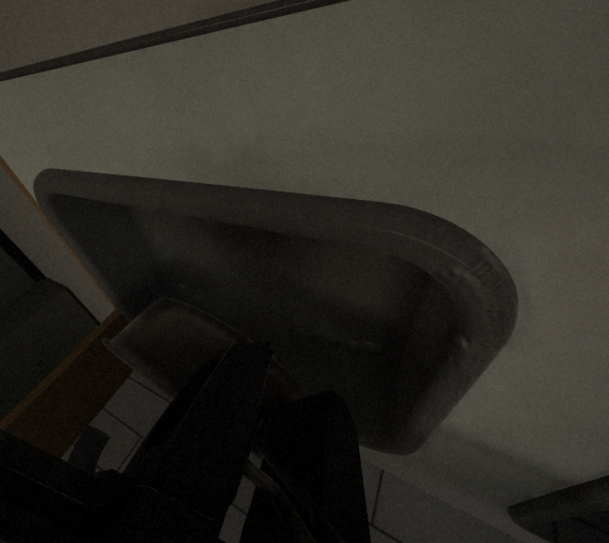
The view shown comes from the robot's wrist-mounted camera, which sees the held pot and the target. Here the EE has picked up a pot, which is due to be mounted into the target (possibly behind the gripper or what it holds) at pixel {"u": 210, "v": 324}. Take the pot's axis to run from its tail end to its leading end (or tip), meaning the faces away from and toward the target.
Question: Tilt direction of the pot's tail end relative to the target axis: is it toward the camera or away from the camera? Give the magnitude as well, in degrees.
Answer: Away, 11.9°

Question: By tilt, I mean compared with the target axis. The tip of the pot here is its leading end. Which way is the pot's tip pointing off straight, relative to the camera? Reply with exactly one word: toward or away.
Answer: toward

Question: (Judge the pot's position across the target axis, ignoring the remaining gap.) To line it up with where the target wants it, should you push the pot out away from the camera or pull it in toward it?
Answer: Push out

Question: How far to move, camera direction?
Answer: 28.5 mm away from the camera.

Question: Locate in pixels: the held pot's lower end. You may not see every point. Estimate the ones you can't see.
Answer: (231, 346)

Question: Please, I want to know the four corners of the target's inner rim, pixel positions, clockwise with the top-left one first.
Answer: (26, 187), (513, 272), (390, 459), (142, 336)

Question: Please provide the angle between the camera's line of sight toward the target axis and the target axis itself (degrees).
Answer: 68.1°

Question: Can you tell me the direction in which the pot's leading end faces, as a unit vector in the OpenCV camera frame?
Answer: [0.52, -0.76, 0.39]

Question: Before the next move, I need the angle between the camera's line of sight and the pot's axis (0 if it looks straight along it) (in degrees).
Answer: 81.1°

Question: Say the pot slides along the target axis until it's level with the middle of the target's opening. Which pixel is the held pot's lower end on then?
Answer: (245, 323)

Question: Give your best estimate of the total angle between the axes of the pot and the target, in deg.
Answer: 11.9°
